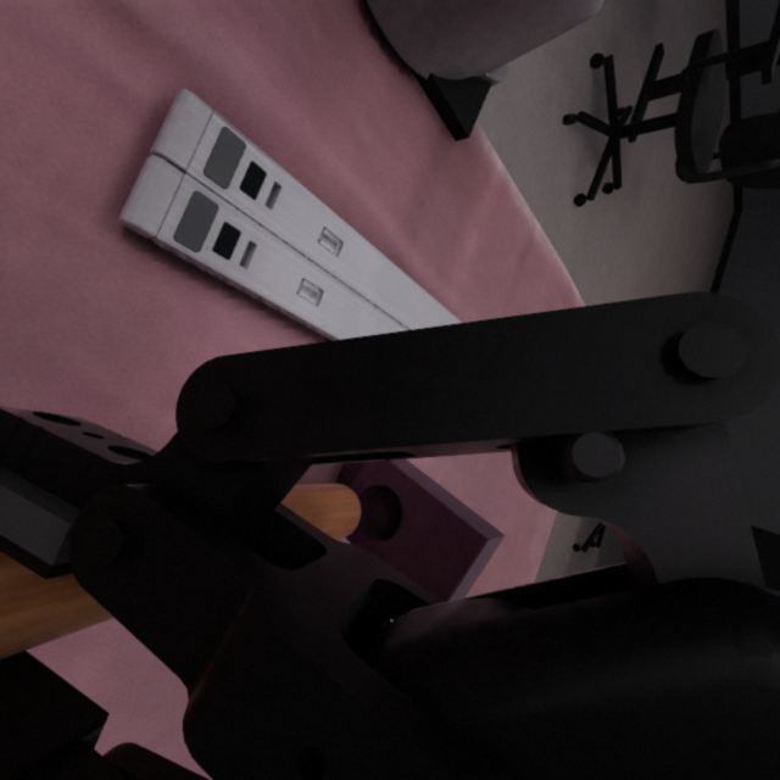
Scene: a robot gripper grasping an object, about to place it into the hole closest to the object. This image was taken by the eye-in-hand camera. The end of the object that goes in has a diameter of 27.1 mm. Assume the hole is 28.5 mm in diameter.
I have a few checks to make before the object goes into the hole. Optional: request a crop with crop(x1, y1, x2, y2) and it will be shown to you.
crop(290, 450, 450, 610)
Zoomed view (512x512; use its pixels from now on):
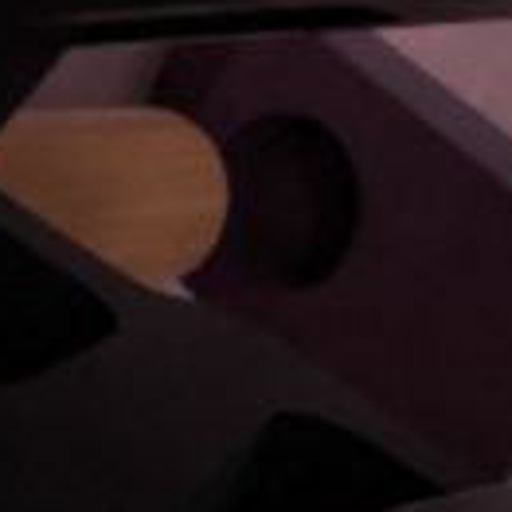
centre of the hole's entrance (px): (281, 200)
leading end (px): (150, 194)
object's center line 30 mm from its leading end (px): (64, 207)
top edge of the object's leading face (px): (151, 108)
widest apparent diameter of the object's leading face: 175 px
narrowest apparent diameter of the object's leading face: 156 px
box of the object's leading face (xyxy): [73, 109, 230, 282]
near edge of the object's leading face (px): (230, 193)
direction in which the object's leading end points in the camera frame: [0.27, 0.22, 0.94]
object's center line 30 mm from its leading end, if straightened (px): (26, 194)
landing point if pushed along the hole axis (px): (204, 194)

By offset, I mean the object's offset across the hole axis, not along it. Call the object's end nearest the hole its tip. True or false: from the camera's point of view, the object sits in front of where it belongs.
False

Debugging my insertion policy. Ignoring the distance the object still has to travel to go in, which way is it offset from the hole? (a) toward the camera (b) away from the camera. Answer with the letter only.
b

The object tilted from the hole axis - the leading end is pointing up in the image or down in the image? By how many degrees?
up, 3°

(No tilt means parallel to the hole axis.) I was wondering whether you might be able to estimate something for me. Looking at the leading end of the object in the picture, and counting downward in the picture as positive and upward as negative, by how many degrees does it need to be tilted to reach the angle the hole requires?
+3°

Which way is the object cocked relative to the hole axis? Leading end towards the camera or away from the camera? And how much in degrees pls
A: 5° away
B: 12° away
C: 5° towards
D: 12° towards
B

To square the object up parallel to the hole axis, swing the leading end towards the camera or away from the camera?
towards
